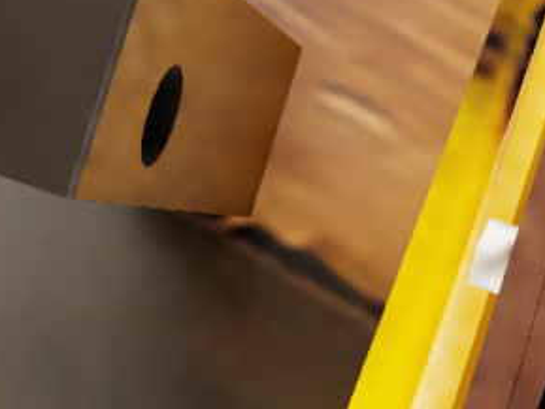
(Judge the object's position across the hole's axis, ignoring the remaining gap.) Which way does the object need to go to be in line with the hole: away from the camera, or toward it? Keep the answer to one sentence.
It needs to go toward the camera.
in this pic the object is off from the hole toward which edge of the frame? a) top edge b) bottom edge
b
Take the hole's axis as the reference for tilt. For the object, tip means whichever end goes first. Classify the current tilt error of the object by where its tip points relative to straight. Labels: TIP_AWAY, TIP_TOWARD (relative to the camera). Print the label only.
TIP_TOWARD
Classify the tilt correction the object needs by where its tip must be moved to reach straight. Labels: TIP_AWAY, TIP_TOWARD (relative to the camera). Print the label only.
TIP_AWAY
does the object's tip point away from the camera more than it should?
no
